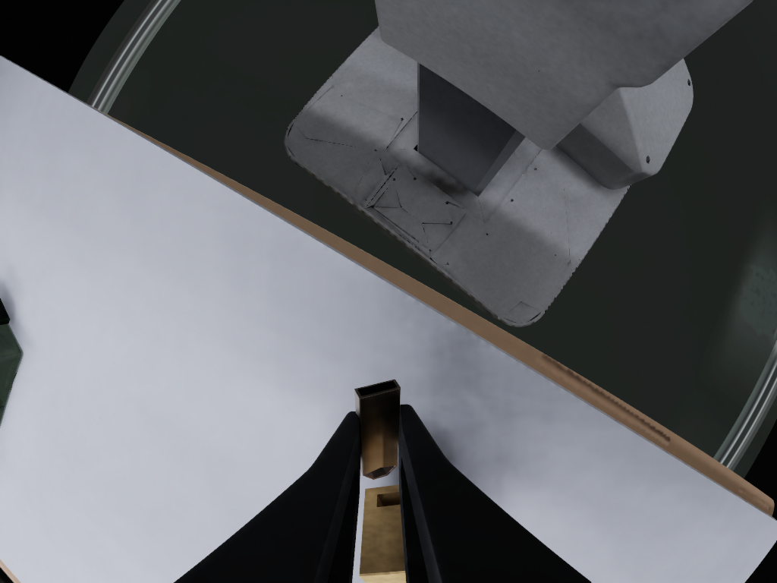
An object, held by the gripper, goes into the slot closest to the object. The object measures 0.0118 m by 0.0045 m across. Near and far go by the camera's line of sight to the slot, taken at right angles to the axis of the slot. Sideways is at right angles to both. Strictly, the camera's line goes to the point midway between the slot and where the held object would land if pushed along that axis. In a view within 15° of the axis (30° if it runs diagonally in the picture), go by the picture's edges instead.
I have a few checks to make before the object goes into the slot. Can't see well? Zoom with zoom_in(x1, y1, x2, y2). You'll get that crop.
zoom_in(270, 340, 460, 530)
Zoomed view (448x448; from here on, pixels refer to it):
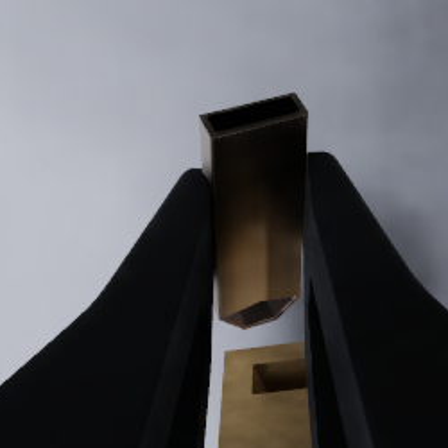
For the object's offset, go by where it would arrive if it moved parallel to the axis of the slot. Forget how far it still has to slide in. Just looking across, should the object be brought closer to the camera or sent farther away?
farther away
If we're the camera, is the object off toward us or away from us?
toward us
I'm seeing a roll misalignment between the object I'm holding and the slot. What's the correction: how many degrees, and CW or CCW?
23° CW
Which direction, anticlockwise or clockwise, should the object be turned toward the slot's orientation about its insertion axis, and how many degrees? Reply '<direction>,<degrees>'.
clockwise,23
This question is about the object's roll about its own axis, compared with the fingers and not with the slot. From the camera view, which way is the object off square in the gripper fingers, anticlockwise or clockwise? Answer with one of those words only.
anticlockwise
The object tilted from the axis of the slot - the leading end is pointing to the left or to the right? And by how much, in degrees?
15 degrees left
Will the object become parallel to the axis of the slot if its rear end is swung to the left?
yes
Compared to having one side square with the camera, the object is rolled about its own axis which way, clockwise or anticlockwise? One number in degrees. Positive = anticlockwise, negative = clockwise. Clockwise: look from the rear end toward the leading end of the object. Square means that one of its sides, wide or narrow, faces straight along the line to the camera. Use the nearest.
21
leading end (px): (254, 313)
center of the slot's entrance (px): (292, 374)
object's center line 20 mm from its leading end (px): (254, 218)
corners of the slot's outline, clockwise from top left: (252, 364), (333, 354), (334, 384), (251, 394)
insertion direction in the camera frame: [0.26, 0.87, 0.43]
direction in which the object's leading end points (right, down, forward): [-0.01, 0.90, 0.44]
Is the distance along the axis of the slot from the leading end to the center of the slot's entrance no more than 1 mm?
no
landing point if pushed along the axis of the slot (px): (293, 392)
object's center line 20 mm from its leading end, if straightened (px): (211, 222)
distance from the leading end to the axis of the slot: 3.5 mm
